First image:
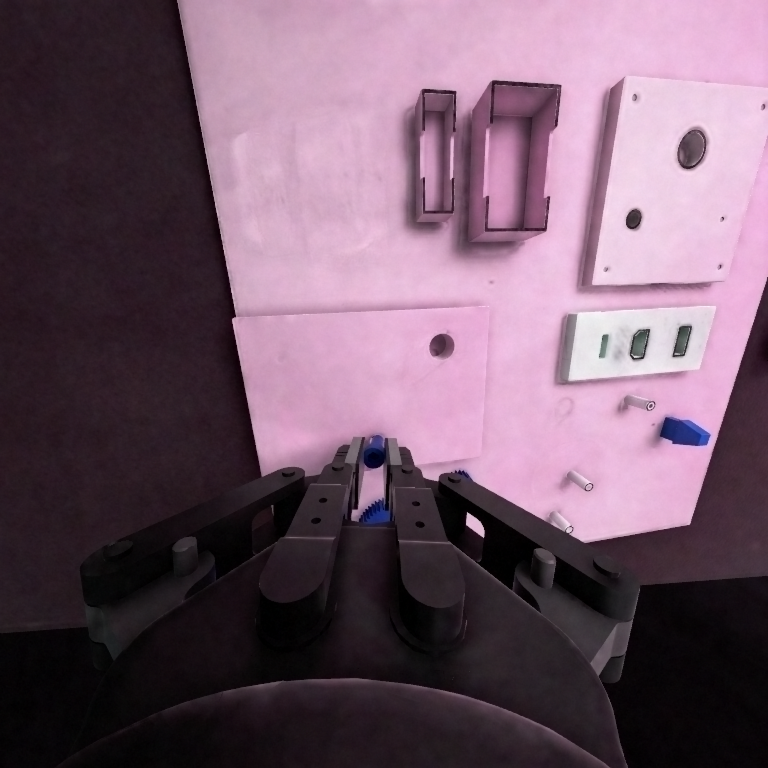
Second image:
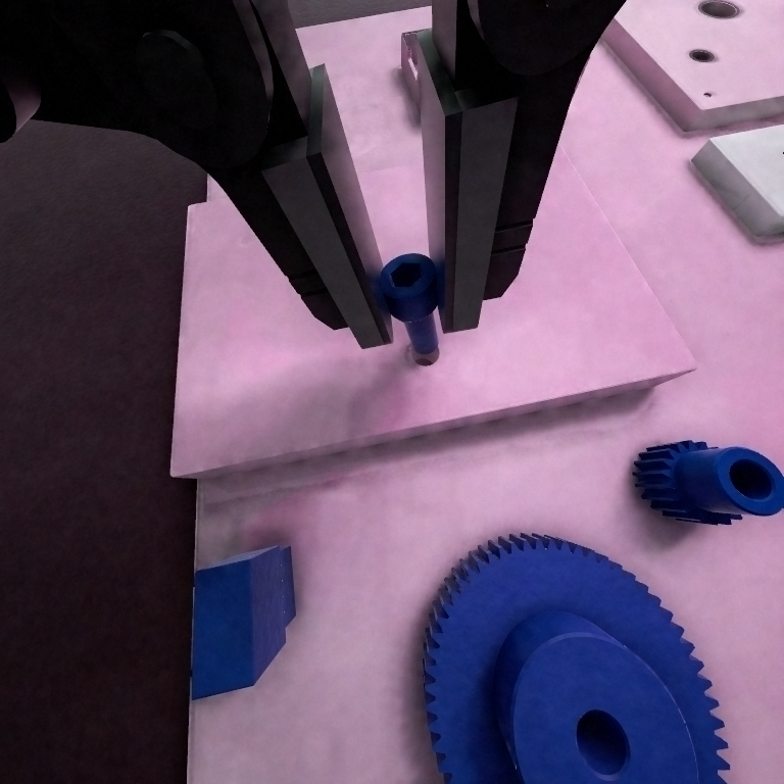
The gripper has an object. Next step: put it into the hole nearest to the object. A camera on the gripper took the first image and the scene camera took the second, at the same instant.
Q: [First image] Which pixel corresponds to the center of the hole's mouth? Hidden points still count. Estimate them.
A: (376, 441)
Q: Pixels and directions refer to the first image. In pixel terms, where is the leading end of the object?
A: (377, 440)
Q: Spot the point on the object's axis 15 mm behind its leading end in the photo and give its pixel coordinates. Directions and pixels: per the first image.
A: (375, 449)
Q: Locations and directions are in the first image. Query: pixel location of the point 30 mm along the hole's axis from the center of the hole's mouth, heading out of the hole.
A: (383, 466)
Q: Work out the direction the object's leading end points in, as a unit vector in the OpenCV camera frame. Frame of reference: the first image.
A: [0.07, -0.16, 0.98]
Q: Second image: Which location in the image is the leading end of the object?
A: (425, 343)
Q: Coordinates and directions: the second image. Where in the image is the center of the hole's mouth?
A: (424, 352)
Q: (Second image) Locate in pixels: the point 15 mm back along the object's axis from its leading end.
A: (416, 311)
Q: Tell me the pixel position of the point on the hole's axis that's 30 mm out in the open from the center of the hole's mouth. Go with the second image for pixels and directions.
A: (435, 281)
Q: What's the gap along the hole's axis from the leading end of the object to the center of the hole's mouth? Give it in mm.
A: 2.3 mm
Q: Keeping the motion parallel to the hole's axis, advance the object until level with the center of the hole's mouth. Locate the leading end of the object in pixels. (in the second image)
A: (425, 347)
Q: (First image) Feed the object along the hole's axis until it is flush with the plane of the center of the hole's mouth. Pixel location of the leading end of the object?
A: (377, 438)
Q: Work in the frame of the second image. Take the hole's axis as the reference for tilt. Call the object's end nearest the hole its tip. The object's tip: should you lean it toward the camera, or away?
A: away
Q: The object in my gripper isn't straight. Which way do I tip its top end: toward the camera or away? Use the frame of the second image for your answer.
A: Toward the camera.
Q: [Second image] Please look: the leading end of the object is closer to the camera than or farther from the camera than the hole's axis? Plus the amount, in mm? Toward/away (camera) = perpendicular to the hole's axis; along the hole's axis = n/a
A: 1.7 mm farther
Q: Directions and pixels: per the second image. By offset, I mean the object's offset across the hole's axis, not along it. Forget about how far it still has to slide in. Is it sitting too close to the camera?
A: No
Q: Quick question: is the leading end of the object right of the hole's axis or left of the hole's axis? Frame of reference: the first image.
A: right
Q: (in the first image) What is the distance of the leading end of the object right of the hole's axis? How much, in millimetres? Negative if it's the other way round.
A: 0.7
